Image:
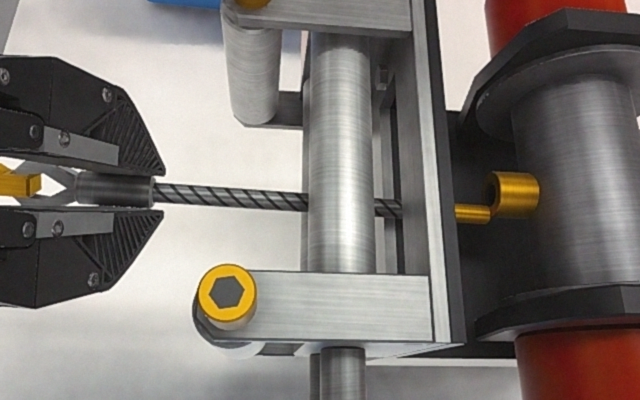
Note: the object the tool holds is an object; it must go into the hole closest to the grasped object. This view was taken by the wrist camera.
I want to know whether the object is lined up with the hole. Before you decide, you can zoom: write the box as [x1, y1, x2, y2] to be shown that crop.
[430, 160, 540, 270]
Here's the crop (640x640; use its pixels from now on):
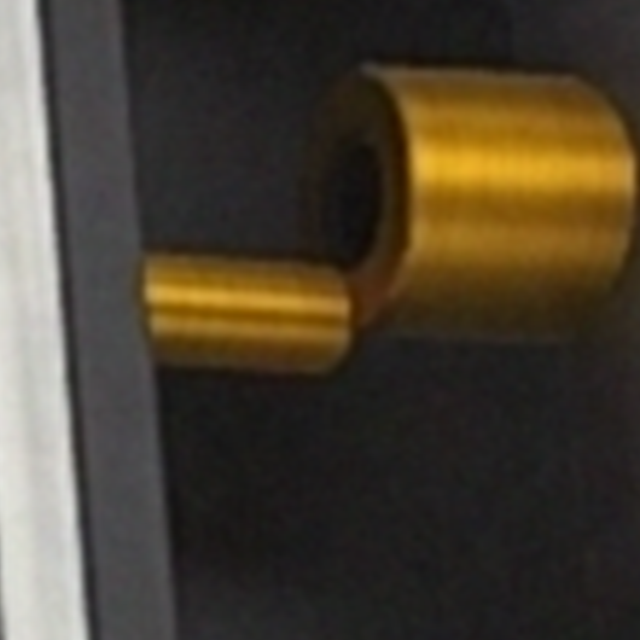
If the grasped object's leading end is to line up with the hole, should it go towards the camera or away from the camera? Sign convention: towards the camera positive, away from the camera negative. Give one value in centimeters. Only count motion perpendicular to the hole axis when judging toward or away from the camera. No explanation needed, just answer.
0.14
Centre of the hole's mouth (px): (352, 200)
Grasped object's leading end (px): (332, 320)
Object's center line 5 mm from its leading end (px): (269, 316)
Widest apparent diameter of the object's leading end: 107 px
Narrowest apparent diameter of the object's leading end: 52 px
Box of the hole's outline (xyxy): [326, 138, 379, 263]
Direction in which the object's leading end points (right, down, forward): [0.98, 0.07, 0.17]
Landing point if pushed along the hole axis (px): (338, 320)
